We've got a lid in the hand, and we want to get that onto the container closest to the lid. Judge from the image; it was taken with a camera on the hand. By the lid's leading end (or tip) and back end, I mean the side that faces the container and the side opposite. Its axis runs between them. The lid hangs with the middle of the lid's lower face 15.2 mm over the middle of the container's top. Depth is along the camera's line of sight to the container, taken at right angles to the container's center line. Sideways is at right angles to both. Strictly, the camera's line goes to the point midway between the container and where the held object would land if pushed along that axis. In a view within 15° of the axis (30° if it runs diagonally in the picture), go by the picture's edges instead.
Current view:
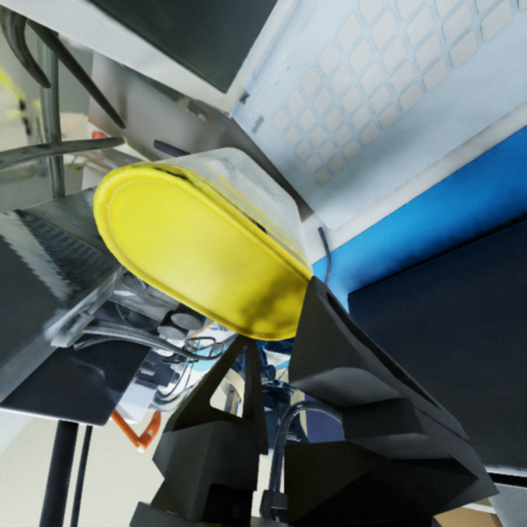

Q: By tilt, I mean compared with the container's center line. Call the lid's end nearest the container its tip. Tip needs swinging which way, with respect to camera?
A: Toward the camera.
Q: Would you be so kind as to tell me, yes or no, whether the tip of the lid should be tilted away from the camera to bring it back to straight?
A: No
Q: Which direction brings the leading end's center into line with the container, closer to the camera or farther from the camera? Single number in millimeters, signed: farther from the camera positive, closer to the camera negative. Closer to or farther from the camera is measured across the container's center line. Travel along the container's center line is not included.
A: -1
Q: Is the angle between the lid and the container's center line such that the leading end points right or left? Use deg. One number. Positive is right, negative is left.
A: 2
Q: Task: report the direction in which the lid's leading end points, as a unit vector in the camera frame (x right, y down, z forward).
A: [0.10, -0.56, 0.82]
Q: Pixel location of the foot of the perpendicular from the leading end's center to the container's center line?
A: [223, 269]
